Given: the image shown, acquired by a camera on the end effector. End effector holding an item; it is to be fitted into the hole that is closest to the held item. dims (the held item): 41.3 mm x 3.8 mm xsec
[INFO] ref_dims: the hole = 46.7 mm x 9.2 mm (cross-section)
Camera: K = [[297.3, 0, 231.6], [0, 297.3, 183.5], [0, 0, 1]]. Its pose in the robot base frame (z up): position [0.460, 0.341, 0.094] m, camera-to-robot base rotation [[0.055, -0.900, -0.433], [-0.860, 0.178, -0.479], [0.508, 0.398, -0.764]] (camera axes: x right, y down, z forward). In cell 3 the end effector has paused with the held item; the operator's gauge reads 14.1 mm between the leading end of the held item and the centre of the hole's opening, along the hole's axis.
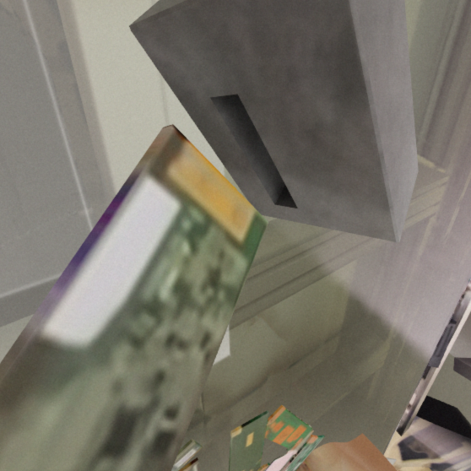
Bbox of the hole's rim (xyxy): [210, 94, 298, 208]
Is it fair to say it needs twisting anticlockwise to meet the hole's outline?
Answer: No
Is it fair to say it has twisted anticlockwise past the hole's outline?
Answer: Yes
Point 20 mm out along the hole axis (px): [227, 215]
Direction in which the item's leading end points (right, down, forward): [0.38, -0.80, 0.47]
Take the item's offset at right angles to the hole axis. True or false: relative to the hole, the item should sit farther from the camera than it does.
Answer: True
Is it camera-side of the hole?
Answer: Yes.
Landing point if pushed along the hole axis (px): [247, 141]
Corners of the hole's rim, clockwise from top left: [210, 97], [237, 94], [298, 208], [274, 204]
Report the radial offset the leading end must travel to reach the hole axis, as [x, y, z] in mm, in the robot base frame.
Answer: [-6.2, -4.5, 0.4]
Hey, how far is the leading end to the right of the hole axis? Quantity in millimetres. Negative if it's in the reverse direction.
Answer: -5.8
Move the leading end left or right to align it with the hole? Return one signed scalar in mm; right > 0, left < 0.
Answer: 5.8
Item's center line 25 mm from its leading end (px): [178, 268]
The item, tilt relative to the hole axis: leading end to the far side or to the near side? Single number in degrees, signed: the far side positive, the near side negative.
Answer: 2
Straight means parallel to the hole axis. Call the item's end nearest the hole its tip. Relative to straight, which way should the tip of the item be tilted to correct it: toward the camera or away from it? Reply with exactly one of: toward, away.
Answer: toward
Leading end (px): [223, 179]
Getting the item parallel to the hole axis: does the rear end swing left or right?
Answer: Left
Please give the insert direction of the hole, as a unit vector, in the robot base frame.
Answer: [0.52, -0.75, -0.40]
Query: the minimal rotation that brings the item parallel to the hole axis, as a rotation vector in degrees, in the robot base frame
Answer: [-5, -2, -2]
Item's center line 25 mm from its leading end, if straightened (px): [169, 264]
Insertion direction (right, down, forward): [0.47, -0.77, 0.44]
